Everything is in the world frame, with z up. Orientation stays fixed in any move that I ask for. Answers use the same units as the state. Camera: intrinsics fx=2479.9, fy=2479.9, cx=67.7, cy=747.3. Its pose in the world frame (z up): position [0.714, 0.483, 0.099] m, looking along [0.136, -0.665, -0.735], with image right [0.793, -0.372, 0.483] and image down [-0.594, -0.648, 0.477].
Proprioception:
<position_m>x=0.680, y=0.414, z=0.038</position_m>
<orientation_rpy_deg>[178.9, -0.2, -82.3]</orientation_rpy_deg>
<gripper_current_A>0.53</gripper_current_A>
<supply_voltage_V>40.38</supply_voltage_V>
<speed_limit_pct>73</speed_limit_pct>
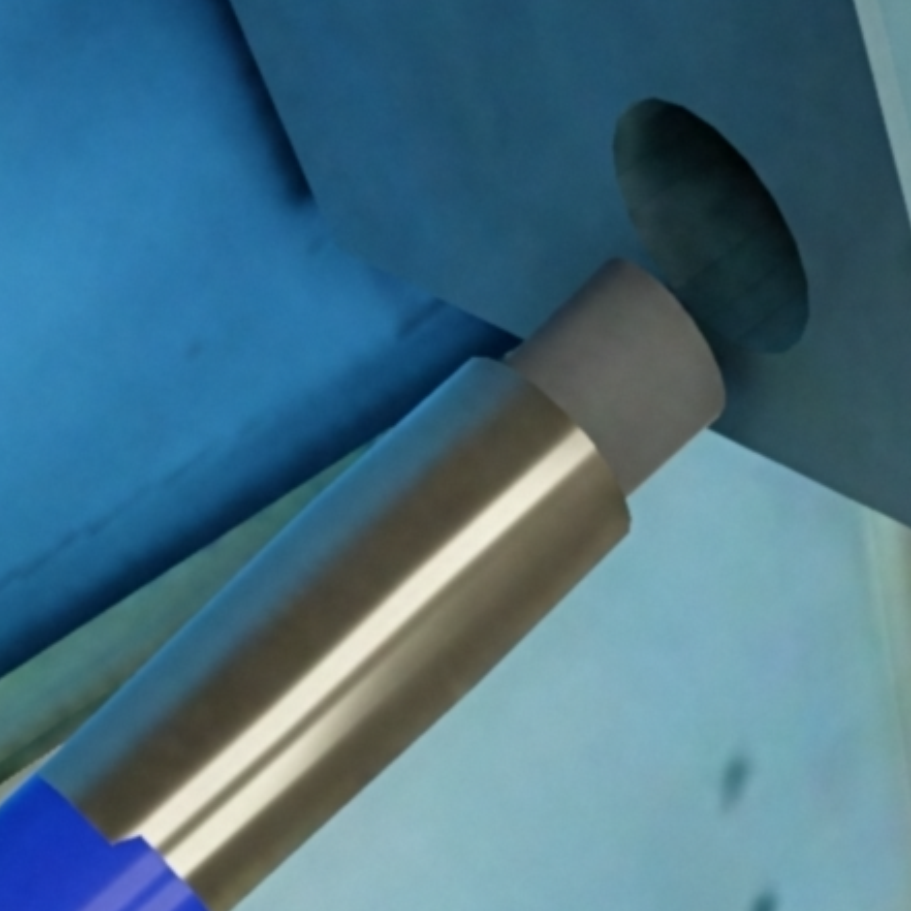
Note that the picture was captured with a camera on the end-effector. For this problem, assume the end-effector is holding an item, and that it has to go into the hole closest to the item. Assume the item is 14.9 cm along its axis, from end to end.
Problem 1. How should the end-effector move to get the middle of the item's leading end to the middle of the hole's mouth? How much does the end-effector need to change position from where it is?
x=0.002, y=0.005, z=0.002
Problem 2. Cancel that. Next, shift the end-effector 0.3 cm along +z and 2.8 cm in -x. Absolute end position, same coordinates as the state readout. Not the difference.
x=0.652, y=0.414, z=0.041
